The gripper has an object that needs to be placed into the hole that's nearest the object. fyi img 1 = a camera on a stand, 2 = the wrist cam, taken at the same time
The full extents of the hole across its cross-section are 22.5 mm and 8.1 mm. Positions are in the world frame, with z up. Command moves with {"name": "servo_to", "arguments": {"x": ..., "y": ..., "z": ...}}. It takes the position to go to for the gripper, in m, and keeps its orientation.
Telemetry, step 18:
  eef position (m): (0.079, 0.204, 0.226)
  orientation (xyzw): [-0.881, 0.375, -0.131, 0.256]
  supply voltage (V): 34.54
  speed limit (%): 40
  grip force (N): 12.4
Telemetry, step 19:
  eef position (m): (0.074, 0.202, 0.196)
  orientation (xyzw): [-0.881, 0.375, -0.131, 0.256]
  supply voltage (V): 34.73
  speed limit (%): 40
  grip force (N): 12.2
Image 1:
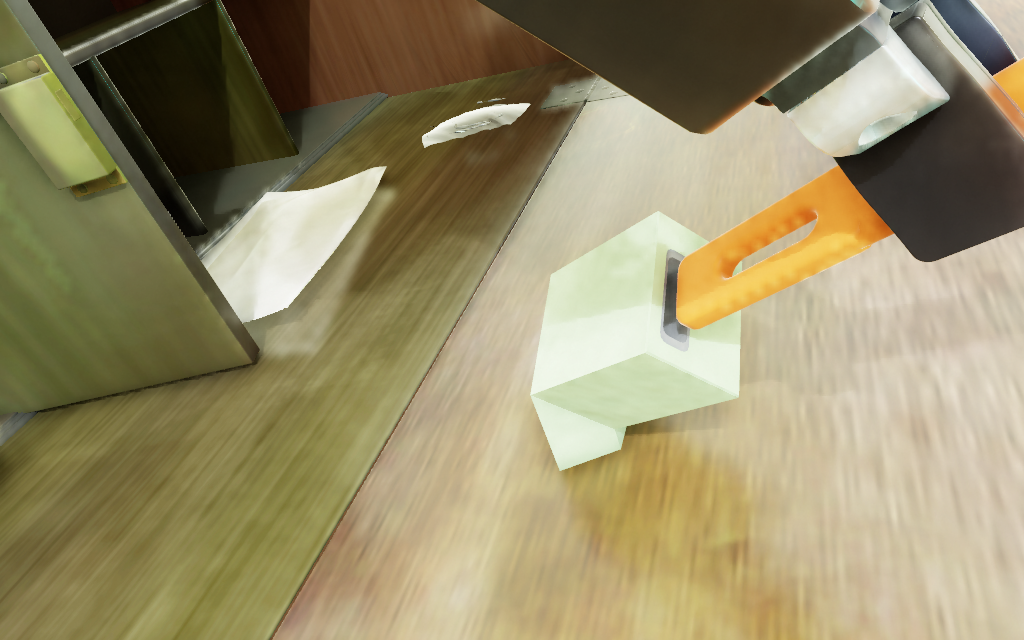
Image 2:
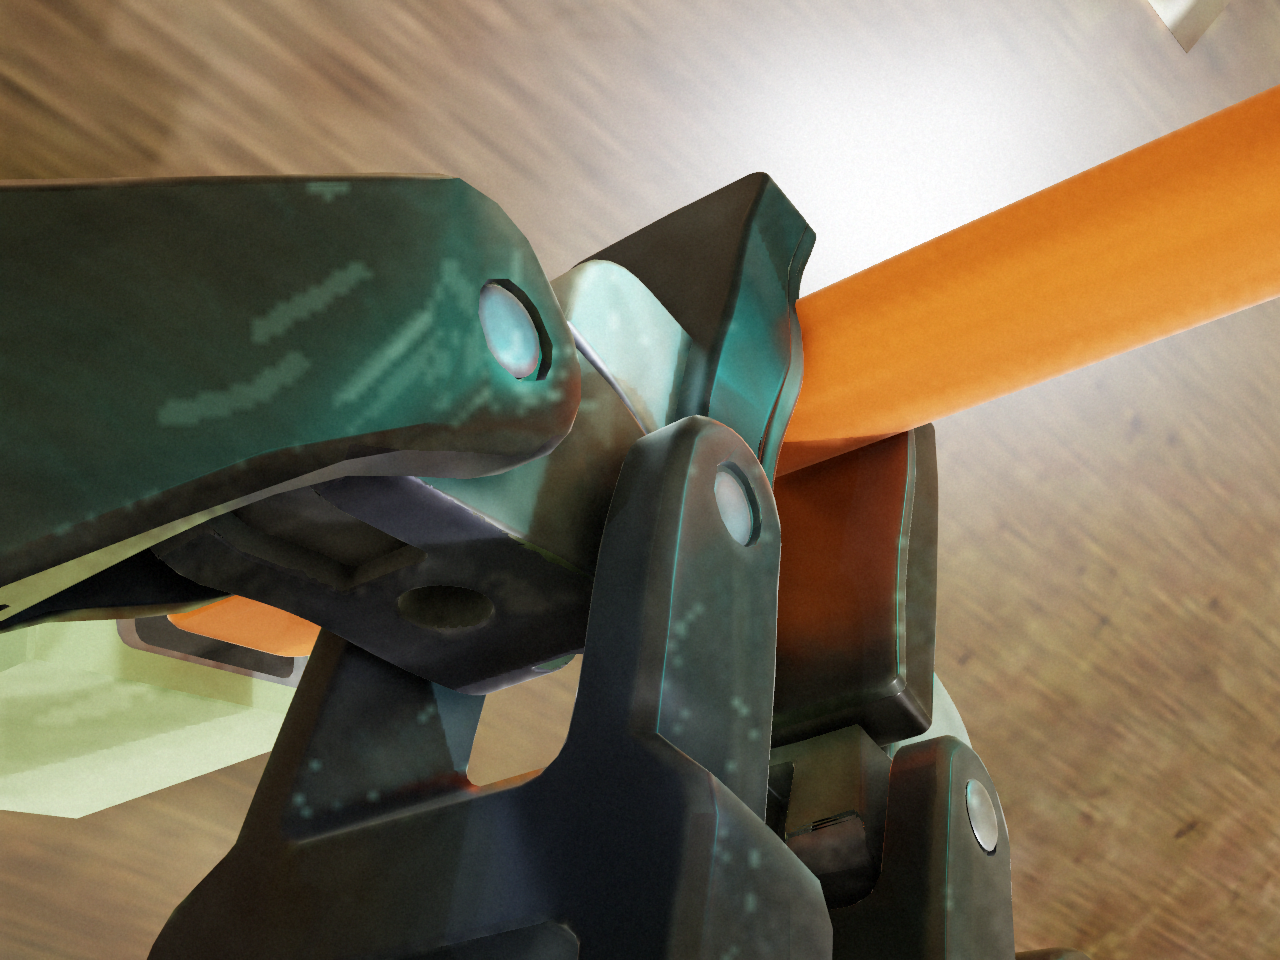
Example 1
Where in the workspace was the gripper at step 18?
(0.079, 0.204, 0.226)
